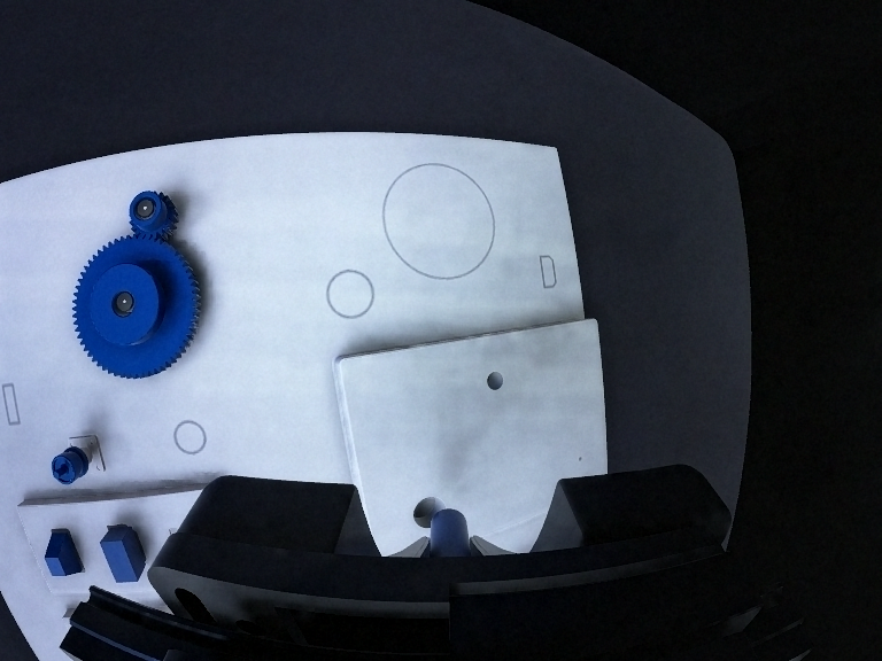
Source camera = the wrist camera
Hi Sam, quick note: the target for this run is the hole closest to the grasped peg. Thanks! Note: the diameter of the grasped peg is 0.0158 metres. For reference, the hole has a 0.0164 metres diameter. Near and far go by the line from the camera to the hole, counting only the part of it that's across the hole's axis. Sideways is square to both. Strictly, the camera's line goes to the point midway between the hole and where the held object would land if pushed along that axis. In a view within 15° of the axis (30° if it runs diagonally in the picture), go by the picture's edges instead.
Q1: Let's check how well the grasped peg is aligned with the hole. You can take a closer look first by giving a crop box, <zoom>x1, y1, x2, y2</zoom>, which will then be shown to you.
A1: <zoom>380, 430, 540, 590</zoom>
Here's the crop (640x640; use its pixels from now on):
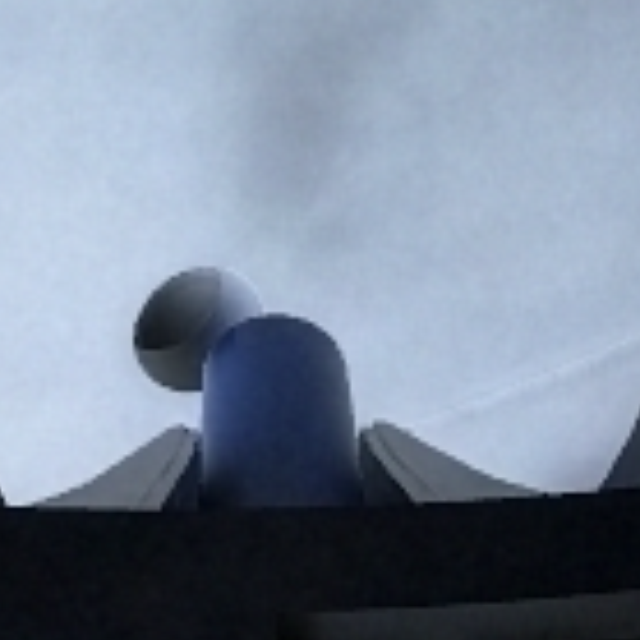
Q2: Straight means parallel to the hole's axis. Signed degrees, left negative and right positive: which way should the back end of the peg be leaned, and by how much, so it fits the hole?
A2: +17°
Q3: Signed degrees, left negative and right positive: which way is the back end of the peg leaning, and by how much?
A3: -17°
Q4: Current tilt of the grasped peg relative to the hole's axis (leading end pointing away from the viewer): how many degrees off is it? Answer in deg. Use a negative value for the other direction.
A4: 16
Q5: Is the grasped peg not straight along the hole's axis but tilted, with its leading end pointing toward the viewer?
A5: No
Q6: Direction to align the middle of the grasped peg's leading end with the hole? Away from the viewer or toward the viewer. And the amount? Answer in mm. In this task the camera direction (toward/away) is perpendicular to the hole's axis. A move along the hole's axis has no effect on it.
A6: Away, 3 mm
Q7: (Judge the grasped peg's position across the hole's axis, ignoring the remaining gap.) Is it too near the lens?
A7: Yes
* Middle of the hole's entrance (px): (200, 330)
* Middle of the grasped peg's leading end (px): (275, 376)
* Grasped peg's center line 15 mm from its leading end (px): (278, 437)
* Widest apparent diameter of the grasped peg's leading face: 145 px
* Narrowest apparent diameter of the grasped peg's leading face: 126 px
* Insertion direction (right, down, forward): [-0.39, 0.02, 0.92]
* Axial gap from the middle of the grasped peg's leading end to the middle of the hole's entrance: 22 mm
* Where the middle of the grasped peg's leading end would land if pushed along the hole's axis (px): (199, 305)
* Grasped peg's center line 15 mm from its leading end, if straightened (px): (335, 432)
